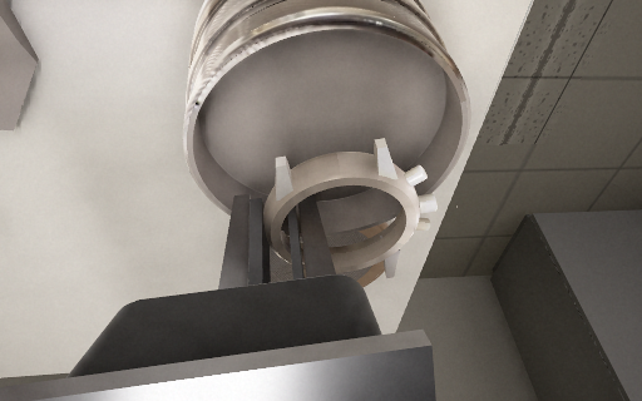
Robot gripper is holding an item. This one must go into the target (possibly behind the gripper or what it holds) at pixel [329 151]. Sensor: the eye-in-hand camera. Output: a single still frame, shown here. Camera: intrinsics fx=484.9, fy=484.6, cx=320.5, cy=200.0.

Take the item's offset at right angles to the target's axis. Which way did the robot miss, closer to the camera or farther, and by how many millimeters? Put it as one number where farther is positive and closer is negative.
+18.1 mm

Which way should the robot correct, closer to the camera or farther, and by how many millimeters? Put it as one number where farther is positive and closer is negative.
-18.1 mm

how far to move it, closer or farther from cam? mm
closer, 18.1 mm

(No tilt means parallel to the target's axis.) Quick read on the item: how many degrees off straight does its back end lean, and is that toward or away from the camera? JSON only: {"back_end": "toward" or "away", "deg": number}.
{"back_end": "toward", "deg": 2}

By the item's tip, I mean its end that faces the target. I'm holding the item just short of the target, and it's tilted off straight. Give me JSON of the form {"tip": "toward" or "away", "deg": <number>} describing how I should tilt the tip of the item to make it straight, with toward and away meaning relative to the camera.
{"tip": "toward", "deg": 2}
